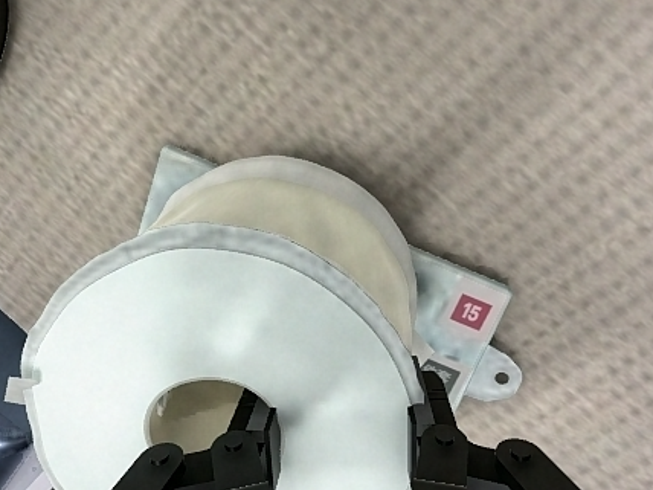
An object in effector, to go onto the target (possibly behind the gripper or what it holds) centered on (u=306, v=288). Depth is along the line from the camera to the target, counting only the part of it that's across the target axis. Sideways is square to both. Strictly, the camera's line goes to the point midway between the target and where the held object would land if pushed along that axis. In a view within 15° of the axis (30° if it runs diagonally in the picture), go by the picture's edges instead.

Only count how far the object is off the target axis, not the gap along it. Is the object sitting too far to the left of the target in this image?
Yes

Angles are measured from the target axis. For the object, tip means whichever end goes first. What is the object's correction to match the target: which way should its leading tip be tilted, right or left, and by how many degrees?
Right, 4 degrees

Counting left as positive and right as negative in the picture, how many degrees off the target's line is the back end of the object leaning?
-4°

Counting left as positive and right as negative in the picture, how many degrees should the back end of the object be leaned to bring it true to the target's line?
4°
